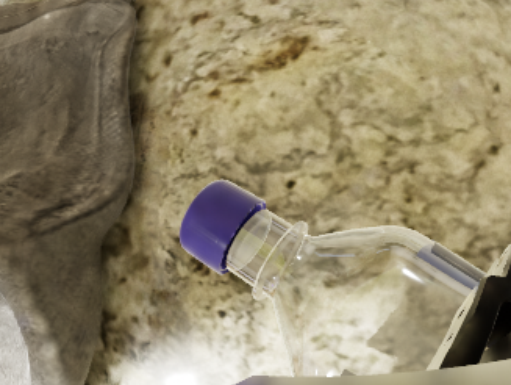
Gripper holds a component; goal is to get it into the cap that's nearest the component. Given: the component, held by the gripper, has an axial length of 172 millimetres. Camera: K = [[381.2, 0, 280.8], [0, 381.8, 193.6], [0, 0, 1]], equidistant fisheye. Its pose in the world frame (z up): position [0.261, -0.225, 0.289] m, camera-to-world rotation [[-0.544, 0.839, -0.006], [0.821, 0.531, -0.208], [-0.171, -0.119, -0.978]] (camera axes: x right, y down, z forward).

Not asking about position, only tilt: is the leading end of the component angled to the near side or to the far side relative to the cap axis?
Far side
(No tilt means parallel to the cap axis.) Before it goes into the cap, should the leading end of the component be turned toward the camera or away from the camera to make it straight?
toward
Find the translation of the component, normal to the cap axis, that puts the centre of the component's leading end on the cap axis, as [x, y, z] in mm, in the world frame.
[0.6, 0.0, -2.0]
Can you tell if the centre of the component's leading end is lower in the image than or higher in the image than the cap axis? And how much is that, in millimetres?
0.4 mm higher
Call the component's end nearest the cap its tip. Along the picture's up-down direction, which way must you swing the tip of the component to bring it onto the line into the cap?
Downward
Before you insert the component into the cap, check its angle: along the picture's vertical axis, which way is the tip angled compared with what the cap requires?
Up
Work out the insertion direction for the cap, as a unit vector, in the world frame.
[0.06, -1.00, 0.01]
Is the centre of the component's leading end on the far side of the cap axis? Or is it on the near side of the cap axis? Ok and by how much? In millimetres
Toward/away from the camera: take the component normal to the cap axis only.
Unclear from this view: probably between 11.0 mm to the near side and 0.0 mm. A closer look or another angle would help.
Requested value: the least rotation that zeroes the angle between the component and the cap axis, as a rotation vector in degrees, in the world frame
[-7, 0, 1]
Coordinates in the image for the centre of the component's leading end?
(248, 240)
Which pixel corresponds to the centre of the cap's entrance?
(243, 238)
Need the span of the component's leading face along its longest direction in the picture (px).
71
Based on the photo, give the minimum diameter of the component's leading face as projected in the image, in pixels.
23
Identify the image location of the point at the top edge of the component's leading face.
(268, 210)
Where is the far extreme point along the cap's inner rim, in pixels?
(250, 242)
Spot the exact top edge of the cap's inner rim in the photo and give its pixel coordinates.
(264, 204)
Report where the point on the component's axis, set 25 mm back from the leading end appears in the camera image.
(307, 278)
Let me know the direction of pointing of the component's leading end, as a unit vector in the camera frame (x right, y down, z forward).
[-0.82, -0.48, 0.32]
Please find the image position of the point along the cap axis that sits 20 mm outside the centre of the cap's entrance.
(291, 266)
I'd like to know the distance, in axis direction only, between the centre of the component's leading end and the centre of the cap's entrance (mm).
2.4
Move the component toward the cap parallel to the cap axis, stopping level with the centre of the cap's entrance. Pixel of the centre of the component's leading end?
(243, 236)
